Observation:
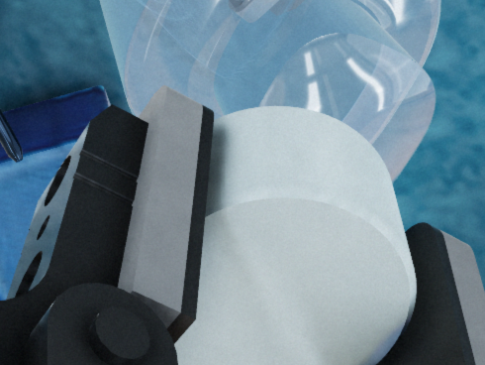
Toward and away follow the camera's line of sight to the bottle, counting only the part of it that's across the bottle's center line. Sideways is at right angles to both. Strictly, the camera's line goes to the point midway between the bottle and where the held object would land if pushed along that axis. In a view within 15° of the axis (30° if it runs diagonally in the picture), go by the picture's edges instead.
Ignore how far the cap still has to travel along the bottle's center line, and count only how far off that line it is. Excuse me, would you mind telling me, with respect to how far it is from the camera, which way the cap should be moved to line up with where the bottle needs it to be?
Nearer the camera
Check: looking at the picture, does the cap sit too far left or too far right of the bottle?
Too far left
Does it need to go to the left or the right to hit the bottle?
right
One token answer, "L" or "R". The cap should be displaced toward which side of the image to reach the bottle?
R
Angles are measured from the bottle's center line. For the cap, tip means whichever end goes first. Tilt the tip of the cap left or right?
Left
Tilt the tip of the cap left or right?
Left
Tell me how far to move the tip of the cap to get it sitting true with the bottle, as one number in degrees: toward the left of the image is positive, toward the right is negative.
13.3°
